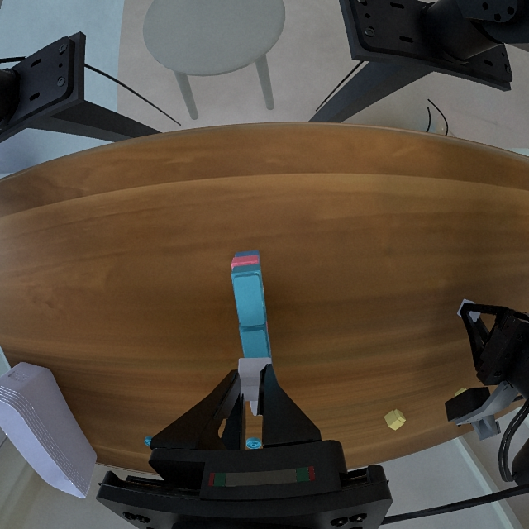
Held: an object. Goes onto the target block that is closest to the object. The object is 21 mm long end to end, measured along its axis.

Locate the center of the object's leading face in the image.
(255, 367)
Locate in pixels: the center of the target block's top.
(255, 352)
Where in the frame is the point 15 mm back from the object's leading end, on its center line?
(255, 386)
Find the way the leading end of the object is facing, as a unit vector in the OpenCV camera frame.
[-0.02, -0.50, 0.86]
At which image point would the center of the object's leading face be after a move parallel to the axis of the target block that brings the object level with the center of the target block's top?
(255, 343)
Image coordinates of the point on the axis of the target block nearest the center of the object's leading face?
(256, 376)
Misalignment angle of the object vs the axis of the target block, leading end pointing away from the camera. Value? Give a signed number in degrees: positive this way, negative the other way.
-12
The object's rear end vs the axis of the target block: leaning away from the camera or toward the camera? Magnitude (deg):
away, 12 deg
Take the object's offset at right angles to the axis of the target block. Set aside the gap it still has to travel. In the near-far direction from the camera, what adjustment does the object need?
Move it farther from the camera.
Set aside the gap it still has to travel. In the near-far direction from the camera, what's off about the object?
It's too near the camera.
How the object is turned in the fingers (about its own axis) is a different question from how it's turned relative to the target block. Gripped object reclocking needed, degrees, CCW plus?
+9°
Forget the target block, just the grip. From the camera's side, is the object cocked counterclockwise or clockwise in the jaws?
clockwise
